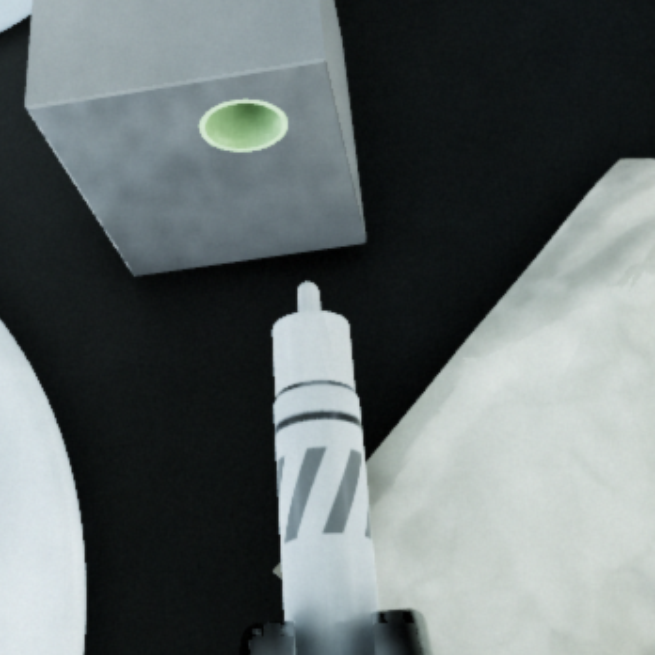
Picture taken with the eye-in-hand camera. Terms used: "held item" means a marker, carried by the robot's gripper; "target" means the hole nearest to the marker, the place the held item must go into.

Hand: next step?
Shift the marker 8.1 mm to the left. Then slide it straight in.
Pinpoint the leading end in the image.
(307, 283)
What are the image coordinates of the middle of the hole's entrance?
(243, 126)
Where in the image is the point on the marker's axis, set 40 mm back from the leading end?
(327, 560)
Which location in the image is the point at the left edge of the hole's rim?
(205, 129)
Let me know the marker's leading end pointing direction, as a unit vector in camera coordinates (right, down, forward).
[-0.06, -0.84, 0.54]
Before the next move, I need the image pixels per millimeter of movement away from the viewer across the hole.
3.6
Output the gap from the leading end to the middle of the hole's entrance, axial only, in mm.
29.2 mm
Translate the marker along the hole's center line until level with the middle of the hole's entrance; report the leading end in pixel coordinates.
(293, 122)
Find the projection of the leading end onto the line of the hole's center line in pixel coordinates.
(252, 287)
